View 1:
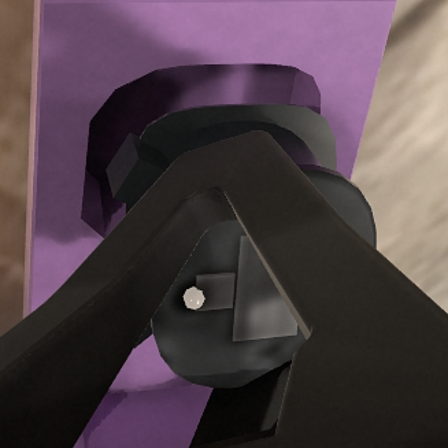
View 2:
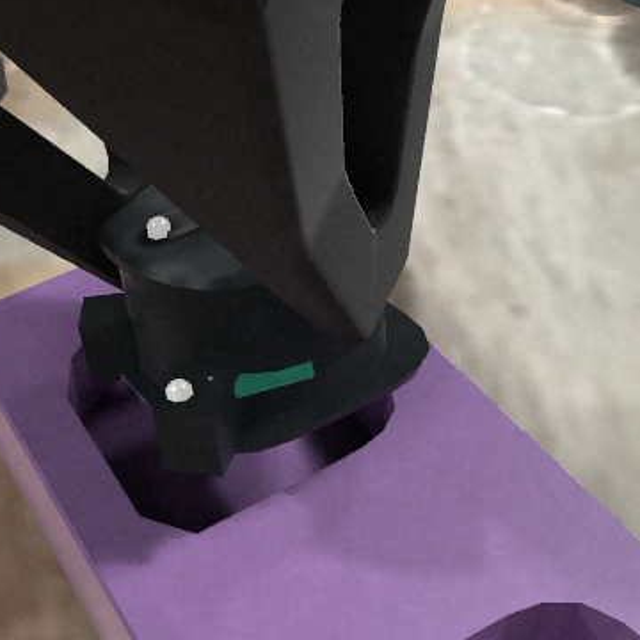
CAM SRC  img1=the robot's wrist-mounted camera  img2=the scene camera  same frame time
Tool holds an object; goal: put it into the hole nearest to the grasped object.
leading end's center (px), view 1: (219, 206)
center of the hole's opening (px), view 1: (202, 154)
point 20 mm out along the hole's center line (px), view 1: (227, 249)
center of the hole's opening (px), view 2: (220, 380)
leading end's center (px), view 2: (247, 353)
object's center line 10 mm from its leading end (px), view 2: (237, 286)
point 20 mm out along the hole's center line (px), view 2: (218, 272)
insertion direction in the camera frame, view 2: [0.08, 0.73, 0.68]
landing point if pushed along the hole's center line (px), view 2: (247, 393)
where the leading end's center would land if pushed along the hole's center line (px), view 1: (210, 171)

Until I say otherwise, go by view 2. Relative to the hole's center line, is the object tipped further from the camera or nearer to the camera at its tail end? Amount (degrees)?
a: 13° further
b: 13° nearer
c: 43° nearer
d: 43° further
a

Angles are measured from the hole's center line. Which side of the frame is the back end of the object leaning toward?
Left

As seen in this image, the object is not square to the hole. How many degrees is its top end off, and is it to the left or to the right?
7 degrees, to the left

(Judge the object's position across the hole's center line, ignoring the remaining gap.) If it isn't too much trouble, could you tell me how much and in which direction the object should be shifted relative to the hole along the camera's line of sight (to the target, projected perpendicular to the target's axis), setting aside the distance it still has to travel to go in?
2.3 mm away from the camera

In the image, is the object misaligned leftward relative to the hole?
No

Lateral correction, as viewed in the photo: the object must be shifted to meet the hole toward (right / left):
Left
